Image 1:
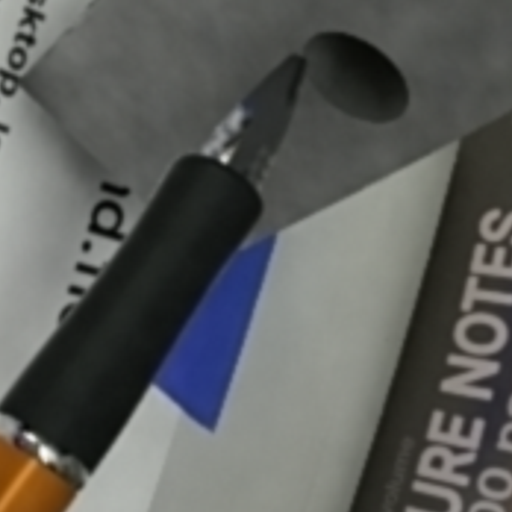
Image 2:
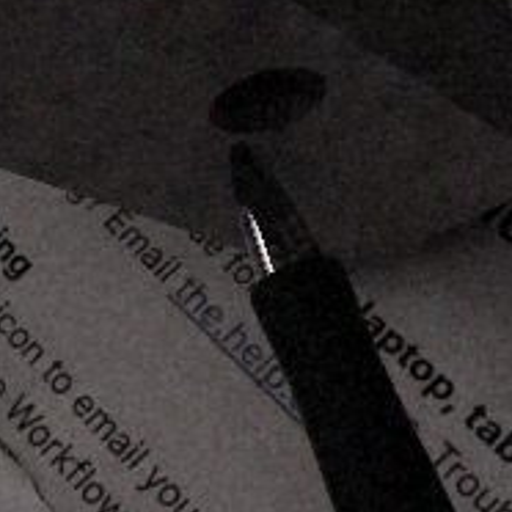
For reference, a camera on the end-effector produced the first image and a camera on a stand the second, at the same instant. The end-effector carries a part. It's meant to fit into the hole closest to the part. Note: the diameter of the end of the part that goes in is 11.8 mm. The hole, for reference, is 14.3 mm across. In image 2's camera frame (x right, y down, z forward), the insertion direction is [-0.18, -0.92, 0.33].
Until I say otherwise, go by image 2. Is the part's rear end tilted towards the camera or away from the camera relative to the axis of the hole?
Away
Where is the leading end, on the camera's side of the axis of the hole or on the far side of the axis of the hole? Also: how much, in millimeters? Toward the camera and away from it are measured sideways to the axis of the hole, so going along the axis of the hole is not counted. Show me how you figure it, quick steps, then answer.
Image 2: leading end at (238, 146), hole at (267, 102)
Image 1: leading end at (299, 60), hole at (354, 78)
Let g be the gap along the axis, d the offset away from image 2's camera, and s the offset to the right in image 2
s ≈ -4.7 mm
In image 2 it looks 4.1 mm out along the axis: 0.88 g + 0.48 d + 0.01 s = 4.1
In image 1 it looks -6.6 mm across the axis (right is positive): -0.67 d + 0.74 s = -6.6
Solving: g = 2.2 mm, d = 4.7 mm
Answer: 4.7 mm to the far side
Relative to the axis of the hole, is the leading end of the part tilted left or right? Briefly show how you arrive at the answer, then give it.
Leading end at (238, 146)
30 mm back along its center line: (332, 368)
If it were straight, that would be at (295, 377)
The difference has a component of 38.0 px right
At about 8.9 px/mm, that's 38.0 / 8.9 = 4.3 mm
Its rear end leans asin(4.3 / 30) = 8° that way, so its leading end points left
Answer: Left
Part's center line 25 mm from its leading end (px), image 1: (188, 232)
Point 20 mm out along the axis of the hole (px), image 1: (267, 199)
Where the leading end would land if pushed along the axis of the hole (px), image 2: (234, 130)
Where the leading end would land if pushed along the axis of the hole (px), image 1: (308, 47)
